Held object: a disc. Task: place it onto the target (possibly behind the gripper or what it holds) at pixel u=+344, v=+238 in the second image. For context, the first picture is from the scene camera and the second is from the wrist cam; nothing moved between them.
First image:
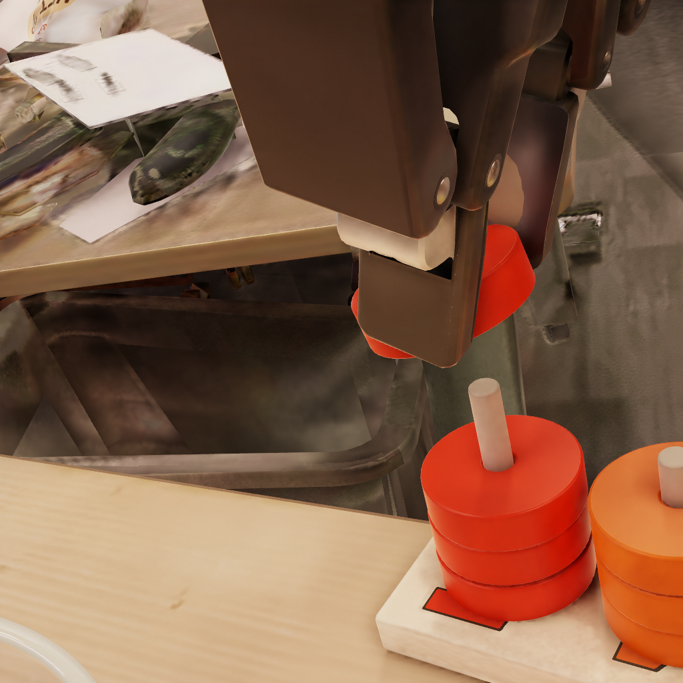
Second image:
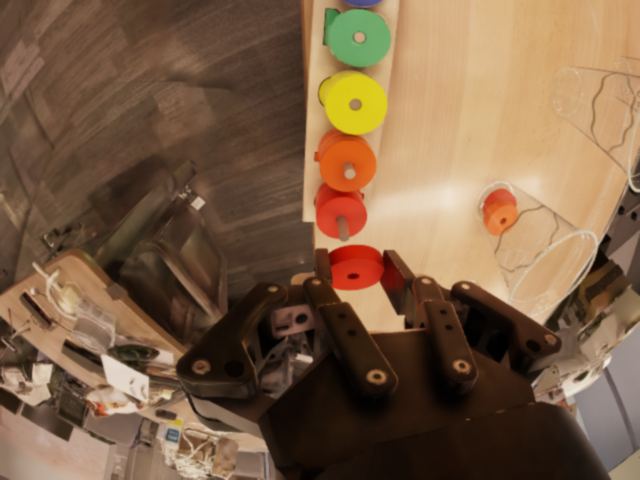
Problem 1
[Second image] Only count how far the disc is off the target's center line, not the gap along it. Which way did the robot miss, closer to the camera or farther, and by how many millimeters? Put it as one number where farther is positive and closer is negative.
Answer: +2.8 mm

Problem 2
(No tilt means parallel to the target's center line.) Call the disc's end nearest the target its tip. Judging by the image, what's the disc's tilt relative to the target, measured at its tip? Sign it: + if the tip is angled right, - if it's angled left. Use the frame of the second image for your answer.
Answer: 3°

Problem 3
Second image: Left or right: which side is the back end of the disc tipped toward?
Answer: Left

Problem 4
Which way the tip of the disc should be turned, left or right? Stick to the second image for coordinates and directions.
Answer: It should be turned to the left.

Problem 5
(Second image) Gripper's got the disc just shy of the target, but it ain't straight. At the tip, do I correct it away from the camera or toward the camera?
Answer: Away

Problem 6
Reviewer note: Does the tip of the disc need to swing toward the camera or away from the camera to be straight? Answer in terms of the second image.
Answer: The tip needs to swing 13° away from the camera.

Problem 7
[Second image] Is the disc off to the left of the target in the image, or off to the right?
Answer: It's off to the right.

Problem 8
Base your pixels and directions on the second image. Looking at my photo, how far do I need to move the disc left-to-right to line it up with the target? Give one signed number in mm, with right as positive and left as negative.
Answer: -2.3 mm
